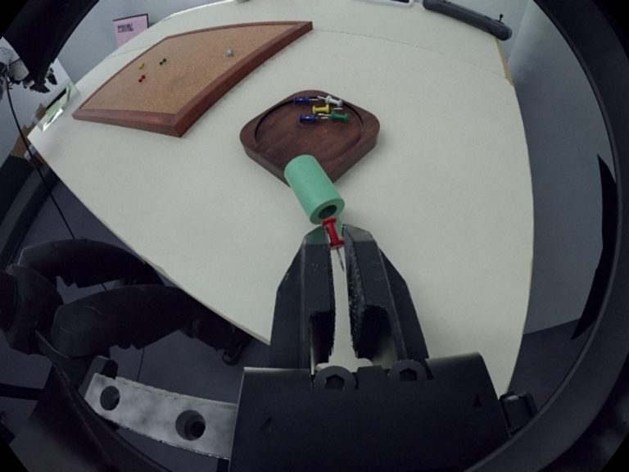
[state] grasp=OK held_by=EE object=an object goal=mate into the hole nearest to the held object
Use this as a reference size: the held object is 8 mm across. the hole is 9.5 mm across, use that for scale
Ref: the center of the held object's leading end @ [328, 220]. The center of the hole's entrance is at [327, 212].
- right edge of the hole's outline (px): [336, 206]
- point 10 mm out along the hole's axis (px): [338, 229]
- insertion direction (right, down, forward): [-0.43, -0.79, 0.44]
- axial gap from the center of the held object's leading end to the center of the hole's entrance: 4.7 mm
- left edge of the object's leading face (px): [320, 222]
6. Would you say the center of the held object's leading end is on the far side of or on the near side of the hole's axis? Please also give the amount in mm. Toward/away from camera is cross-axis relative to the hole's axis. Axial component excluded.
2.0 mm to the near side
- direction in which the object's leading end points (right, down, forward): [-0.24, -0.90, 0.36]
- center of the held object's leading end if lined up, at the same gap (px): [332, 220]
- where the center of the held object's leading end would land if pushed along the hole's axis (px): [323, 212]
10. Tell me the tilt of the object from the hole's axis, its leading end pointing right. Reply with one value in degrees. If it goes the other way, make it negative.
13.0
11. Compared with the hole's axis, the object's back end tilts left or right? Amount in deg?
13.0° left
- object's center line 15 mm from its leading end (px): [338, 252]
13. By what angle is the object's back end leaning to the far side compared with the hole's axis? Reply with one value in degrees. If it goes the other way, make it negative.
2.6
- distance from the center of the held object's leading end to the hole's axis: 2.5 mm
